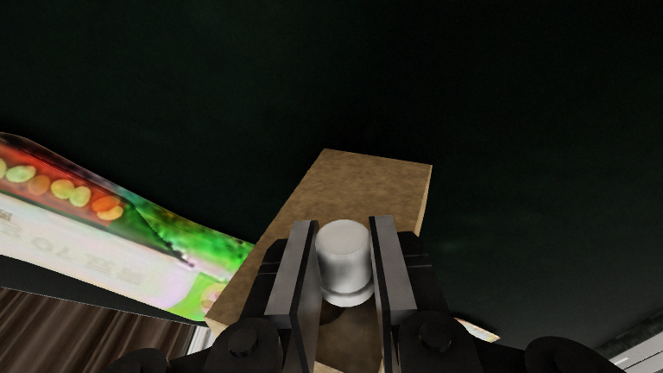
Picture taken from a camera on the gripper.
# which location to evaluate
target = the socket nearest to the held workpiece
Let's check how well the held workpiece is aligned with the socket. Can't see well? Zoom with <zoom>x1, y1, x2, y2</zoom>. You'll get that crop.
<zoom>240, 163, 450, 373</zoom>
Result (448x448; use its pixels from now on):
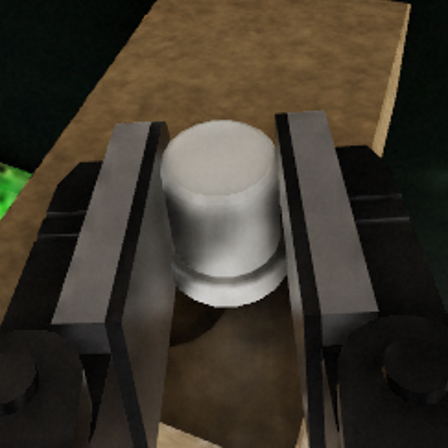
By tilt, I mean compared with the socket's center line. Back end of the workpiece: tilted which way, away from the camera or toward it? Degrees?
Away from the camera, 5°
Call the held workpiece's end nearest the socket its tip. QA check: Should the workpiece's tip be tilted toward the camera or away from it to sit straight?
The tip should be tilted 5° away from the camera.
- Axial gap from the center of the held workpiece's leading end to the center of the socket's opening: 3.7 mm
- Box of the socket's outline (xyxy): [98, 223, 233, 347]
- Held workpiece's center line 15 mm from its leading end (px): (220, 178)
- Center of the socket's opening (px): (165, 280)
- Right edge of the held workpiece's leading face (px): (291, 241)
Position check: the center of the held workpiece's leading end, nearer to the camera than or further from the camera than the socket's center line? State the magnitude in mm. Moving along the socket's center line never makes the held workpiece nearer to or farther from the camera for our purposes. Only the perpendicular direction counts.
Further, 0.9 mm
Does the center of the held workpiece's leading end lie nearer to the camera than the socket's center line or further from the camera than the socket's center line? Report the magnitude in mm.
Further, 0.9 mm
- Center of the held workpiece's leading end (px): (228, 251)
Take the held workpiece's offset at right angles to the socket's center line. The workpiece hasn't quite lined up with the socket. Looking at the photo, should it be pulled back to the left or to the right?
It should be pulled back to the left.
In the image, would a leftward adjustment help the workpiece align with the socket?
Yes
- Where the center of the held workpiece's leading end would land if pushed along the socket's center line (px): (229, 265)
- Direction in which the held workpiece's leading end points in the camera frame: [0.09, 0.81, 0.58]
